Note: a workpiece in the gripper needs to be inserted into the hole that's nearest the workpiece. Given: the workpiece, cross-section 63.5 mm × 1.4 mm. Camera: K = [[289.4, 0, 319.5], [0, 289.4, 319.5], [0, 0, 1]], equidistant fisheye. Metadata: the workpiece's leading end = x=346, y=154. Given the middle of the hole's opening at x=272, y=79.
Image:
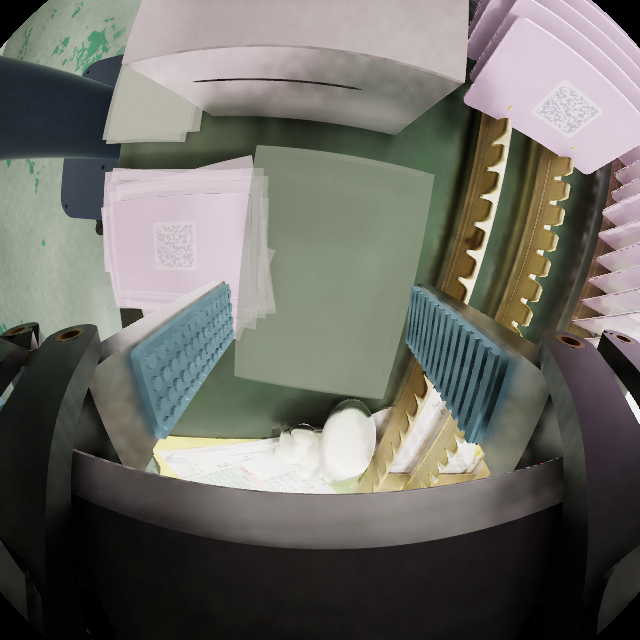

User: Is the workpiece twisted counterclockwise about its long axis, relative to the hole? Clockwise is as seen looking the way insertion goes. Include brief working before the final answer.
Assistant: Across its leading end, its midline runs from x=256, y=145 to x=434, y=174
Matched to the hole, that would run from x=256, y=144 to x=433, y=175
So it's rolled about 2° counterclockwise
=> yes

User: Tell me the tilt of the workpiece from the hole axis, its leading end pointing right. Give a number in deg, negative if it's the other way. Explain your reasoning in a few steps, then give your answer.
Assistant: Leading end at x=346, y=154
50 mm back along its center line: x=324, y=292
If it were straight, that would be at x=324, y=289
The difference has a component of 1.9 px left
At about 2.7 px/mm, that's 1.9 / 2.7 = 0.7 mm
Its rear end leans asin(0.7 / 50) = 1° that way, so its leading end points right
=> 1

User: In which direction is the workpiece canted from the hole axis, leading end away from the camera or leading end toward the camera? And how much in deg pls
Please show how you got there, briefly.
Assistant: If it were straight, the workpiece would be seen about 81° from end-on
It's seen about 76° from end-on
Its rear end leans 81 - 76 = 5° toward the camera, so its leading end points away from the camera
=> away, 5°

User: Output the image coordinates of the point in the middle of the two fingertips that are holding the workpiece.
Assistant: x=320, y=308

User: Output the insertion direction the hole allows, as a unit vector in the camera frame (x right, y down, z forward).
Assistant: [0.15, -0.90, -0.41]

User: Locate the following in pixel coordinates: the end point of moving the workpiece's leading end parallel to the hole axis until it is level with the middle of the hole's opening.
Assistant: x=357, y=89
